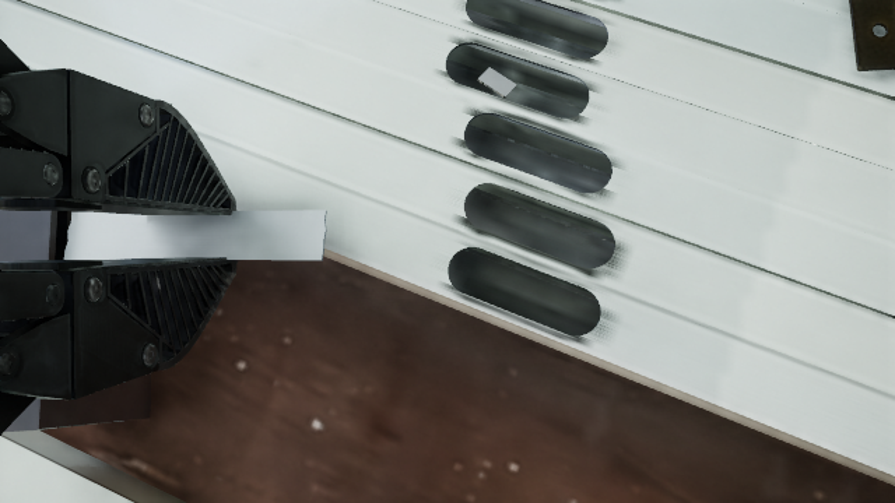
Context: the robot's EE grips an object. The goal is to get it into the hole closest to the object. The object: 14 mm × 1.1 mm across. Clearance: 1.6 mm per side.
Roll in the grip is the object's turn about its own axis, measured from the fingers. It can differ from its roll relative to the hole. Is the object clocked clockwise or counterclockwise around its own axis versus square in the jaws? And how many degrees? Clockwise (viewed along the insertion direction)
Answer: Clockwise, 14 deg
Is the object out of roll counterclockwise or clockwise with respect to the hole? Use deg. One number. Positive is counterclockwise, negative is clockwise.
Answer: -3
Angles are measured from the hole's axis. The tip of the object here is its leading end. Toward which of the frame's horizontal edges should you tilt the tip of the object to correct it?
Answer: Toward the bottom edge
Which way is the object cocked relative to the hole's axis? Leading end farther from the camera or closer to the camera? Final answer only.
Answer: Farther
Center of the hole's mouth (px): (61, 235)
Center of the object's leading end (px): (68, 236)
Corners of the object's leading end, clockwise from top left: (70, 212), (73, 213), (65, 260), (63, 259)
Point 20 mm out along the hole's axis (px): (127, 230)
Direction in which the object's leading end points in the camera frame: [-0.99, 0.00, 0.12]
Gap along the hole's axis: 2 mm
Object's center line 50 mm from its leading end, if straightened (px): (237, 222)
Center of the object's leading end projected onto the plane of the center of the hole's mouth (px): (61, 236)
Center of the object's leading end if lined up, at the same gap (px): (68, 235)
